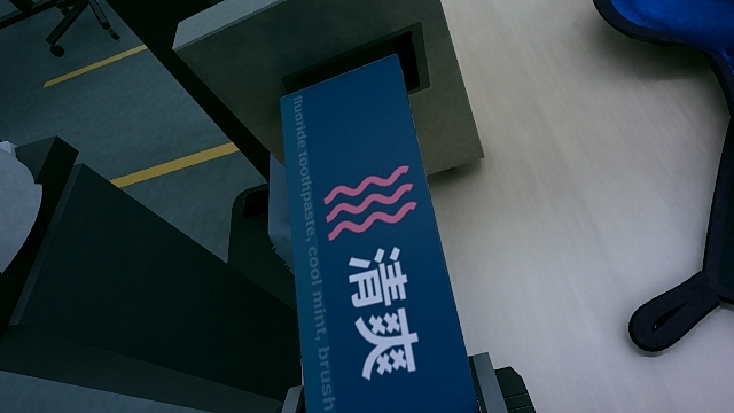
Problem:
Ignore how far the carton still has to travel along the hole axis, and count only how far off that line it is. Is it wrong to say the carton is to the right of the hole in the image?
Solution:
Yes
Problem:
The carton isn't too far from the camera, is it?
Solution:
Yes, it is.
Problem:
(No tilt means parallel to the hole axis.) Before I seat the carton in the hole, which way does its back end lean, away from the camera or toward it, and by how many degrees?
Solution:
Away from the camera, by 8.7 degrees.
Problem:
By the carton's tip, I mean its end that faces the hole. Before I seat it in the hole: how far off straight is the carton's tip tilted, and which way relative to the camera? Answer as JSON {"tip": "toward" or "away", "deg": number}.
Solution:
{"tip": "toward", "deg": 8.7}
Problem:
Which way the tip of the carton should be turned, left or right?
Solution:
It should be turned to the right.
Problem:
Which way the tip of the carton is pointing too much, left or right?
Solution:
It points too much to the left.
